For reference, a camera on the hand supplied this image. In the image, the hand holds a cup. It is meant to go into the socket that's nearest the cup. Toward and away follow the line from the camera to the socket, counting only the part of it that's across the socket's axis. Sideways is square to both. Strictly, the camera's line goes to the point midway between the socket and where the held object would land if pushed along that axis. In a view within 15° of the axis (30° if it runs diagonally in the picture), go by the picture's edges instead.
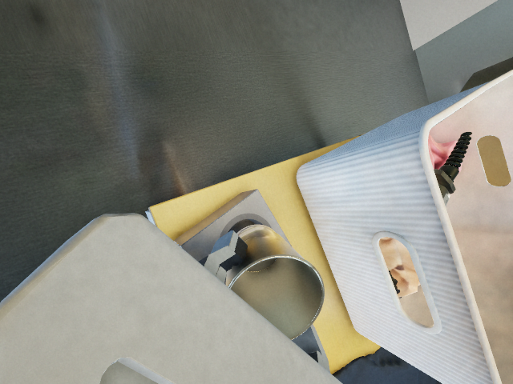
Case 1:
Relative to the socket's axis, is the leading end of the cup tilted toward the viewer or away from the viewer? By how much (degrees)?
11° away
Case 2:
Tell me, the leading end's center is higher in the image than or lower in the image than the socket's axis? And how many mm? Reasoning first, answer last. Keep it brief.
Leading end at (255, 247), socket at (248, 245)
Gap along the axis ≈ 13.6 mm
Pushed straight in, it lands at (248, 245)
Its miss has a component of 0.5 px toward the bottom of the picture
Scale that way ≈ 1.04 px/mm
Offset = 0.5 / 1.04 = 0.5 mm
Final answer: 0.5 mm lower
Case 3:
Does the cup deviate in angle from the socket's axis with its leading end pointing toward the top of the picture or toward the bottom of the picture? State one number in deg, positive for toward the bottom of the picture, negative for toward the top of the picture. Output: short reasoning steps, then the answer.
Leading end at (255, 247)
50 mm back along its center line: (267, 281)
If it were straight, that would be at (288, 257)
The difference has a component of 28.7 px toward the bottom of the picture
At about 1.47 px/mm, that's 28.7 / 1.47 = 19.5 mm
Its tail end leans asin(19.5 / 50) = 23° that way, so its leading end points toward the top of the picture
Final answer: -23
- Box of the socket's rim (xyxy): [223, 218, 270, 272]
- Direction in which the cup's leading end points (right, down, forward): [-0.18, -0.21, 0.96]
